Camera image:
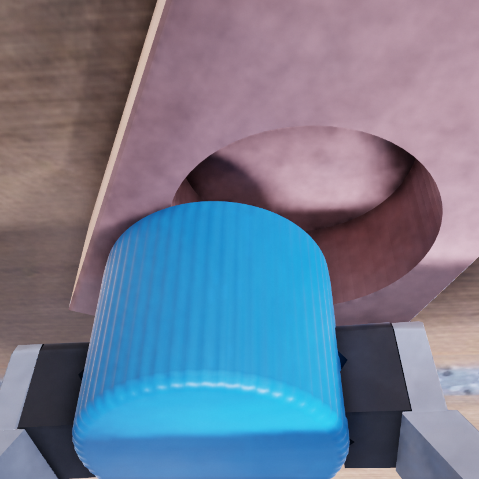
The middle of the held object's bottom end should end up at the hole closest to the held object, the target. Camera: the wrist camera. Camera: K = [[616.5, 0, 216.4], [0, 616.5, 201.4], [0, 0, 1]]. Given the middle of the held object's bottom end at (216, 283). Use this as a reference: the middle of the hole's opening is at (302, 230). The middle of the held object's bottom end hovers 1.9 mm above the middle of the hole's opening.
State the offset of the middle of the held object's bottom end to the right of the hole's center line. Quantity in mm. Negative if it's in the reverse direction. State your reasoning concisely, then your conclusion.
Leading end at (216, 283), hole at (302, 230)
Gap along the axis ≈ 1.9 mm
Pushed straight in, it lands at (217, 275)
Its miss has a component of 85.9 px to the left
Scale that way ≈ 5.52 px/mm
Offset = 85.9 / 5.52 = 15.6 mm
So: -15.6

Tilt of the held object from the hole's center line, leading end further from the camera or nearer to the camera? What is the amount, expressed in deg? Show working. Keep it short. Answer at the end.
If it were straight, the held object would be seen about 54° from end-on
It's seen about 49° from end-on
Its rear end leans 54 - 49 = 5° nearer to the camera, so its leading end points further from the camera
So: 5 deg further

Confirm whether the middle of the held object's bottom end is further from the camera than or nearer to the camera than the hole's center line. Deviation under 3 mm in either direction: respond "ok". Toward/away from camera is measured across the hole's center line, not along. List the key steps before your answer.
Leading end at (216, 283), hole at (302, 230)
Gap along the axis ≈ 1.9 mm
Pushed straight in, it lands at (217, 275)
Its miss has a component of 44.4 px further from the camera
Scale that way ≈ 3.49 px/mm
Offset = 44.4 / 3.49 = 12.7 mm
So: Further

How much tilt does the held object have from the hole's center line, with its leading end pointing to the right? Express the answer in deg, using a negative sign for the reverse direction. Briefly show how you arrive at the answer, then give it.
Leading end at (216, 283)
30 mm back along its center line: (210, 435)
If it were straight, that would be at (209, 442)
The difference has a component of 2.3 px to the right
At about 6.54 px/mm, that's 2.3 / 6.54 = 0.4 mm
Its rear end leans asin(0.4 / 30) = 1° that way, so its leading end points to the left
So: -1
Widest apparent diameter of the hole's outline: 274 px
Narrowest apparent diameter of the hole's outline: 180 px
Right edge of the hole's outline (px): (439, 229)
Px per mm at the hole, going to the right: 5.8
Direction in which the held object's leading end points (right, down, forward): [0.03, -0.67, 0.74]
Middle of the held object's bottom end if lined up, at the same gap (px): (303, 239)
